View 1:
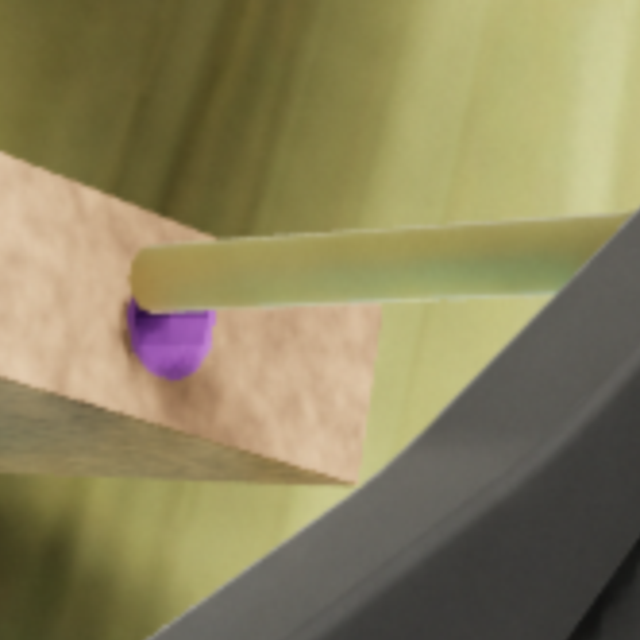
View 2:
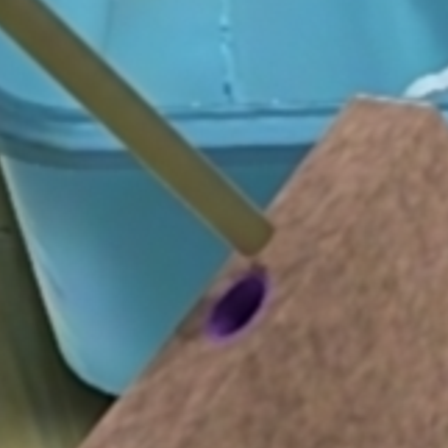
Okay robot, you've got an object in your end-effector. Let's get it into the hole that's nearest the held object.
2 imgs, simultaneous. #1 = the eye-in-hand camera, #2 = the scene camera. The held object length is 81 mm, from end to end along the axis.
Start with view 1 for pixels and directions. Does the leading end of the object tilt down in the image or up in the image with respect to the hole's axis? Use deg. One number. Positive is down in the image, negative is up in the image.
1
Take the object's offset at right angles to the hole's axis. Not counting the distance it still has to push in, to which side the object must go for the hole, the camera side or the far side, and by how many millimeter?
To the far side, 5.7 mm.
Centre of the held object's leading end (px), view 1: (152, 278)
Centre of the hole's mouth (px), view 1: (171, 318)
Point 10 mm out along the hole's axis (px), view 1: (282, 316)
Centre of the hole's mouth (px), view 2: (237, 306)
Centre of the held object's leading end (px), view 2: (257, 239)
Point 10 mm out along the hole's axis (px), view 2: (170, 249)
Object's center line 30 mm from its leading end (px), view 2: (39, 36)
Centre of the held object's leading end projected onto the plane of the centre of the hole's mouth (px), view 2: (280, 260)
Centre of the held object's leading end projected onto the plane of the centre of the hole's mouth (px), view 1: (112, 279)
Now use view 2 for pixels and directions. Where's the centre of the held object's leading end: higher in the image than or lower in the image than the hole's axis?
Higher
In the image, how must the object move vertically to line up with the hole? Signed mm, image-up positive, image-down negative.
-6.3 mm
